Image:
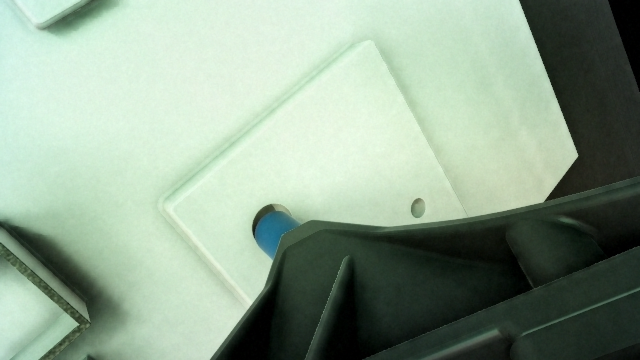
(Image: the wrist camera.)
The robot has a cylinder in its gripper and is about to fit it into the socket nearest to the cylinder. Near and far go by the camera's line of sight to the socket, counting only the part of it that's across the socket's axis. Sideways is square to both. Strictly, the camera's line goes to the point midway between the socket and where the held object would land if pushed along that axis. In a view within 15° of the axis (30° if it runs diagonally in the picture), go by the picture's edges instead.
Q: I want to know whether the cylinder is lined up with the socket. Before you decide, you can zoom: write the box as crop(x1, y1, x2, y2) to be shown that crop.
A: crop(220, 170, 320, 270)
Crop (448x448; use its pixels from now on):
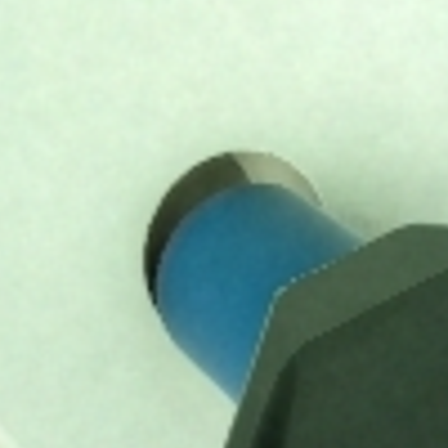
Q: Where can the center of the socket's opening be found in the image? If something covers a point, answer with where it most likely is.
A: (240, 252)
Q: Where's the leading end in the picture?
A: (246, 276)
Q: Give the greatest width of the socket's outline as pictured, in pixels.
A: 205
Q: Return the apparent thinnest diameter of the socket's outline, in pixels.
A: 179
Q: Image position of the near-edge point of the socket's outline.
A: (153, 218)
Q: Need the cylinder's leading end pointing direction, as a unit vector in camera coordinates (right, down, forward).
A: [-0.45, -0.19, 0.87]
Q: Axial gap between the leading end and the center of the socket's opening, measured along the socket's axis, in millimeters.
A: 3.2 mm
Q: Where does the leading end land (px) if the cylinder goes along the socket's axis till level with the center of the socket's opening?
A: (230, 269)
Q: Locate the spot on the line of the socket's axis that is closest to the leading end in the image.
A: (256, 258)
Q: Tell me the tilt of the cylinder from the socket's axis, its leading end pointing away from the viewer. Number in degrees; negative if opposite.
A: 2
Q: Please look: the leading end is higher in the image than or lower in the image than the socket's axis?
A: lower
